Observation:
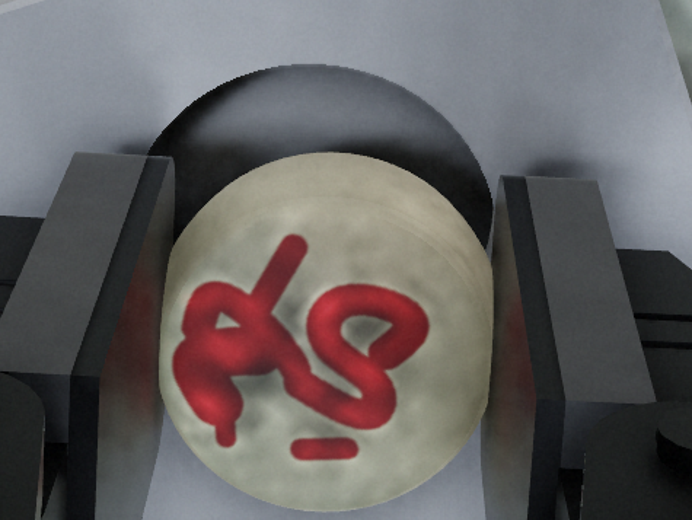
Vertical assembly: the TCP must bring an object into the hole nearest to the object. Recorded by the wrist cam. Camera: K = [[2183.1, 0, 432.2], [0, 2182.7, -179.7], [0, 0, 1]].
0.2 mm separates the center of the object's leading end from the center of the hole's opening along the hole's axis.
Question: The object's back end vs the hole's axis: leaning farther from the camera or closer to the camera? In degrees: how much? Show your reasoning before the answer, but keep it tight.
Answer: If it were straight, the object would be seen about 26° from end-on
It's seen about 25° from end-on
Its back end leans 26 - 25 = 1° closer to the camera, so its leading end points farther from the camera
Answer: 1° closer
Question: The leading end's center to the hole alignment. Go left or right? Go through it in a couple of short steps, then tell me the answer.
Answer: Leading end at (330, 297), hole at (310, 240)
Gap along the axis ≈ 0.2 mm
Pushed straight in, it lands at (330, 296)
Its miss has a component of 23.9 px right
Scale that way ≈ 13.57 px/mm
Offset = 23.9 / 13.57 = 1.8 mm
Answer: Left
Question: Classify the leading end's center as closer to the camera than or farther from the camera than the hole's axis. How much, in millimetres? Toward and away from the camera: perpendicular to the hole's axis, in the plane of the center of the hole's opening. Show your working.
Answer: Leading end at (330, 297), hole at (310, 240)
Gap along the axis ≈ 0.2 mm
Pushed straight in, it lands at (330, 296)
Its miss has a component of 54.3 px farther from the camera
Scale that way ≈ 12.56 px/mm
Offset = 54.3 / 12.56 = 4.3 mm
Answer: 4.3 mm farther
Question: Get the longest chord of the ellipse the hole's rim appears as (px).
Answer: 372
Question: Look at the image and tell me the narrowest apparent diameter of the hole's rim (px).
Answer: 343
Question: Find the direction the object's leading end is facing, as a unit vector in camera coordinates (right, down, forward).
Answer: [-0.02, -0.22, 0.98]
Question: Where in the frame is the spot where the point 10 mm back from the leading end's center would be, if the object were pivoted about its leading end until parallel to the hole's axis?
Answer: (325, 360)
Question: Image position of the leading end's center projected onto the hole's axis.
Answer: (310, 241)
